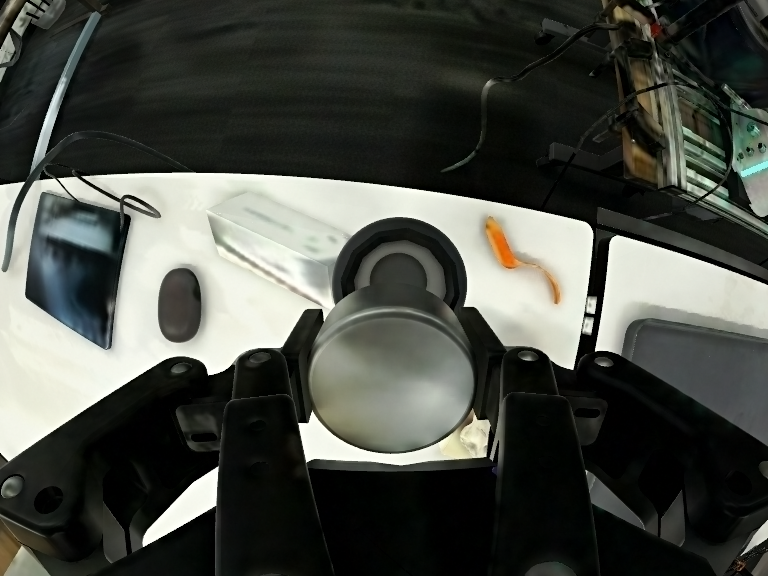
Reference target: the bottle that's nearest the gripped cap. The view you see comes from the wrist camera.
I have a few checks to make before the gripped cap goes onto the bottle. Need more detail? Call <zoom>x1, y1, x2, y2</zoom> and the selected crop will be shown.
<zoom>230, 190, 580, 540</zoom>
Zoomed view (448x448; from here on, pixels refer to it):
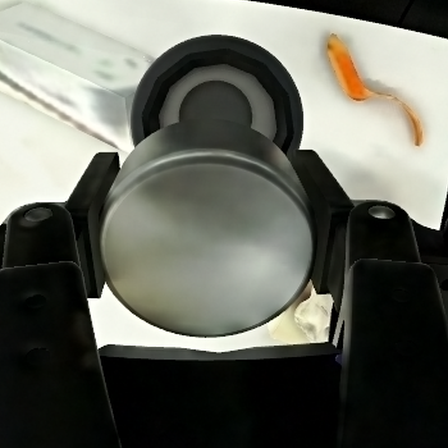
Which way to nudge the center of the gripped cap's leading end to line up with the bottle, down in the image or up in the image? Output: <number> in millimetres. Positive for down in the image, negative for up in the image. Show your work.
Leading end at [206, 209], bottle at [218, 124]
Gap along the axis ≈ 11.2 mm
Pushed straight on, it lands at [207, 201]
Its miss has a component of 76.6 px down in the image
Scale that way ≈ 3.48 px/mm
Offset = 76.6 / 3.48 = 22.0 mm
Final answer: -22.0
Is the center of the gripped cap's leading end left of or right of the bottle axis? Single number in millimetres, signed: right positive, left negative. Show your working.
Leading end at [206, 209], bottle at [218, 124]
Gap along the axis ≈ 11.2 mm
Pushed straight on, it lands at [207, 201]
Its miss has a component of 10.4 px left
Scale that way ≈ 3.51 px/mm
Offset = 10.4 / 3.51 = 3.0 mm
Final answer: -3.0
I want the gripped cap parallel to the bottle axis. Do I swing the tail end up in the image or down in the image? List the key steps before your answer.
Leading end at [206, 209]
20 mm back along its center line: [206, 249]
If it were straight, that would be at [205, 229]
The difference has a component of 21.3 px down in the image
At about 4.31 px/mm, that's 21.3 / 4.31 = 4.9 mm
Its tail end leans asin(4.9 / 20) = 14° that way, so its leading end points up in the image
Final answer: Up
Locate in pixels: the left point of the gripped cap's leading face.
[113, 208]
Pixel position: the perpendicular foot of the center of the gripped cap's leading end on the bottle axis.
[218, 125]
